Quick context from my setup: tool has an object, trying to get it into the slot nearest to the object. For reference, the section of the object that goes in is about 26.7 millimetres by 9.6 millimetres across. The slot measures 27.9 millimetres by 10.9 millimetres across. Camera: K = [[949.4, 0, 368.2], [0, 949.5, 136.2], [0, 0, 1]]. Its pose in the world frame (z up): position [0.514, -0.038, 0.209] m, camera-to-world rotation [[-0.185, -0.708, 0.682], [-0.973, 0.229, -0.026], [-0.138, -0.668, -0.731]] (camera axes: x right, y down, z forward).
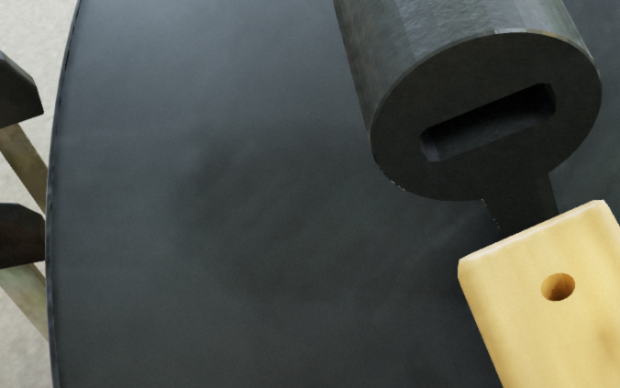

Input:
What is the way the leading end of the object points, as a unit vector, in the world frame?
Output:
[1.00, 0.08, -0.01]
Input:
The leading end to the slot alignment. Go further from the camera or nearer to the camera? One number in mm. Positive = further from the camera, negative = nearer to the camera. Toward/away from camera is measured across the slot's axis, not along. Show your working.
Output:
Leading end at x=529, y=238, slot at x=488, y=123
Gap along the axis ≈ 34.0 mm
Pushed straight in, it lands at x=474, y=96
Its miss has a component of 30.4 px nearer to the camera
Scale that way ≈ 3.54 px/mm
Offset = 30.4 / 3.54 = 8.6 mm
=> 8.6
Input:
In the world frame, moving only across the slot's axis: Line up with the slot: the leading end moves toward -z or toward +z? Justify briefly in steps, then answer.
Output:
Move to the right ≈ 0.5 mm, along [0.00, -0.98, 0.20]
Move further from the camera ≈ 8.6 mm, along [0.00, -0.20, -0.98]
z: 0.5 × 0.2 + 8.6 × -0.98 = -8.3 mm
=> -z
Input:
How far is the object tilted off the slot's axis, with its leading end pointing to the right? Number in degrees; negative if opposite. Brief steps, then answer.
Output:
Leading end at x=529, y=238
20 mm back along its center line: x=580, y=340
If it were straight, that would be at x=570, y=343
The difference has a component of 10.6 px to the right
At about 6.8 px/mm, that's 10.6 / 6.8 = 1.6 mm
Its tail end leans asin(1.6 / 20) = 5° that way, so its leading end points to the left
=> -5
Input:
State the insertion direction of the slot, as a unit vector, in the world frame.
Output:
[1.00, 0.00, 0.00]
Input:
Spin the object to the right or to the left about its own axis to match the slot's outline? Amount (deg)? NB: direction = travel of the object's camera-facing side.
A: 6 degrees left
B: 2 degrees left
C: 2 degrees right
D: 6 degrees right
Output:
B
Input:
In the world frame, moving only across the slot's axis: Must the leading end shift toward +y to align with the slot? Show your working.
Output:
Move to the right ≈ 0.5 mm, along [0.00, -0.98, 0.20]
Move further from the camera ≈ 8.6 mm, along [0.00, -0.20, -0.98]
y: 0.5 × -0.98 + 8.6 × -0.2 = -2.2 mm
=> No
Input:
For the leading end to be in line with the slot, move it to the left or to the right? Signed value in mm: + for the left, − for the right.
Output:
-0.5
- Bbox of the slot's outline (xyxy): [412, 78, 562, 166]
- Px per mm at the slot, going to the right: 5.2
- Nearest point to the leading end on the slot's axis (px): x=542, y=264
